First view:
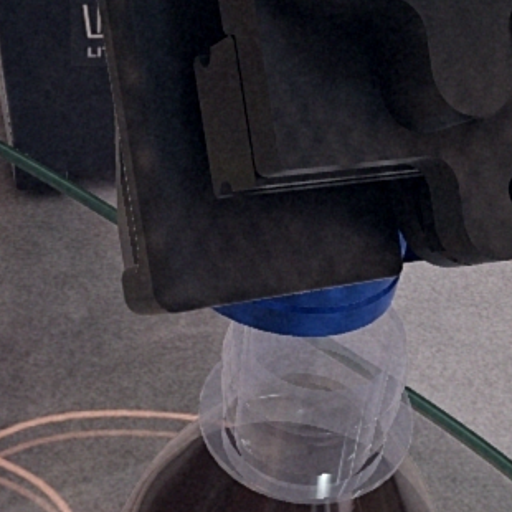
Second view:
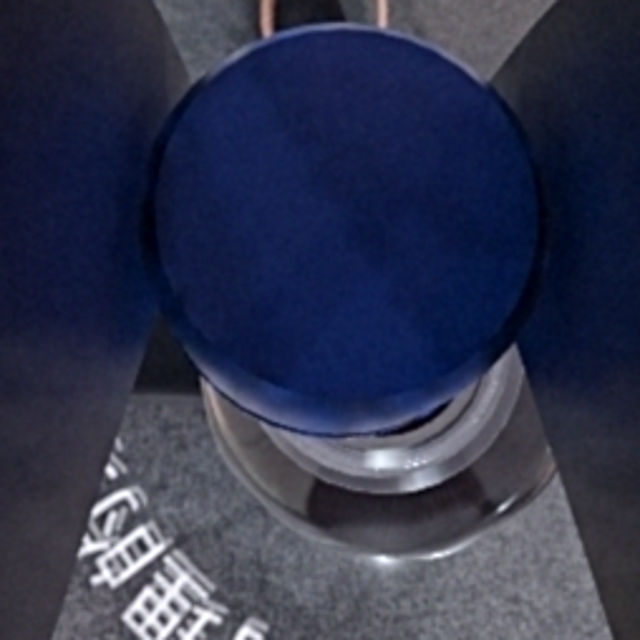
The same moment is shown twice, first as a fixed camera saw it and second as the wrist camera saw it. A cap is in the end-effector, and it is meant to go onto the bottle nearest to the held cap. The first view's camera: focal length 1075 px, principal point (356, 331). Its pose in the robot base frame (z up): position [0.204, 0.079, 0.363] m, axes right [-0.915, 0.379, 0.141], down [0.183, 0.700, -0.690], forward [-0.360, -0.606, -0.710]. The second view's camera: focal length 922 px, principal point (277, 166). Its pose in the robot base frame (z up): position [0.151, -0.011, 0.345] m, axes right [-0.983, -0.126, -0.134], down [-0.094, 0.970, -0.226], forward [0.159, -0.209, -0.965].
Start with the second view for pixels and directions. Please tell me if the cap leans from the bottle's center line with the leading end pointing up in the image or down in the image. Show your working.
Leading end at (333, 260)
10 mm back along its center line: (338, 234)
If it were straight, that would be at (323, 244)
The difference has a component of 10.0 px up in the image
At about 12.43 px/mm, that's 10.0 / 12.43 = 0.8 mm
Its top leans asin(0.8 / 10) = 5° that way, so its leading end points down in the image
Final answer: down

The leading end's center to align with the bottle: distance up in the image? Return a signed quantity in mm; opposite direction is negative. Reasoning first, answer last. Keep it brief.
Leading end at (333, 260), bottle at (373, 334)
Gap along the axis ≈ 8.8 mm
Pushed straight on, it lands at (339, 271)
Its miss has a component of 63.2 px up in the image
Scale that way ≈ 10.25 px/mm
Offset = 63.2 / 10.25 = 6.2 mm
Final answer: -6.2

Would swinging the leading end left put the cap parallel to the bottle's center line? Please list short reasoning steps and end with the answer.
Leading end at (333, 260)
10 mm back along its center line: (338, 234)
If it were straight, that would be at (323, 244)
The difference has a component of 15.2 px right
At about 12.48 px/mm, that's 15.2 / 12.48 = 1.2 mm
Its top leans asin(1.2 / 10) = 7° that way, so its leading end points left
Final answer: no
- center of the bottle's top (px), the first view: (320, 333)
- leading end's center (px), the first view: (286, 265)
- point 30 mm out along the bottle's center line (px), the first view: (349, 164)
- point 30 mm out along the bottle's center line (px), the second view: (358, 311)
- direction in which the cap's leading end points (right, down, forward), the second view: [0.01, 0.31, 0.95]
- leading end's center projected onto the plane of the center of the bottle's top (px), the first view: (280, 310)
